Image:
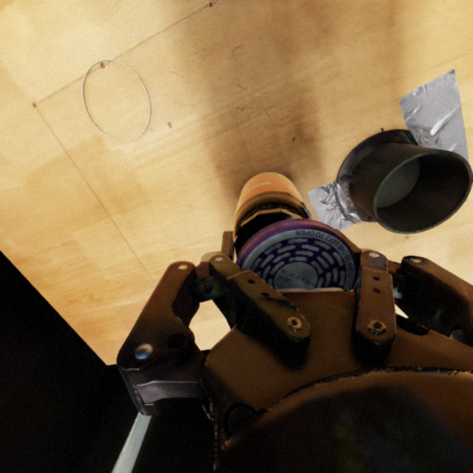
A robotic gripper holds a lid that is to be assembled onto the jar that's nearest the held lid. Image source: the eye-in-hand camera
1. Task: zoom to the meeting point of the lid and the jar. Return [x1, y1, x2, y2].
[190, 150, 410, 370]
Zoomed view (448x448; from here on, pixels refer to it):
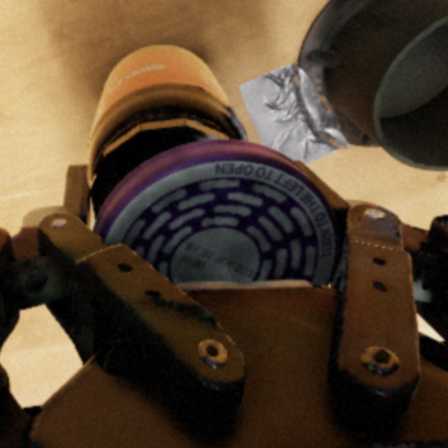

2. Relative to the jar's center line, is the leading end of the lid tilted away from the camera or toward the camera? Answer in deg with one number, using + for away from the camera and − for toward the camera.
1

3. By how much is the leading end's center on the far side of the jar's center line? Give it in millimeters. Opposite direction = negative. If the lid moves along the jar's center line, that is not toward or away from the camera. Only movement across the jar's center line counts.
-5.0

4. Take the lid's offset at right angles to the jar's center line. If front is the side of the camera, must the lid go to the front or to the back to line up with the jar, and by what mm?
To the back, 5.0 mm.
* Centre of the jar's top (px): (171, 201)
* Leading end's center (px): (207, 249)
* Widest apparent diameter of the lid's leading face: 241 px
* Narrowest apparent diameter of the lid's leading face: 195 px
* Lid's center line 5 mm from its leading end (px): (212, 260)
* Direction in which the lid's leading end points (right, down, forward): [-0.01, -0.41, 0.91]
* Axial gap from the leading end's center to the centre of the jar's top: 38.8 mm
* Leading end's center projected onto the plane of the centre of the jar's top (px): (194, 185)
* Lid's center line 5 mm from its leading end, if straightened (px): (210, 260)
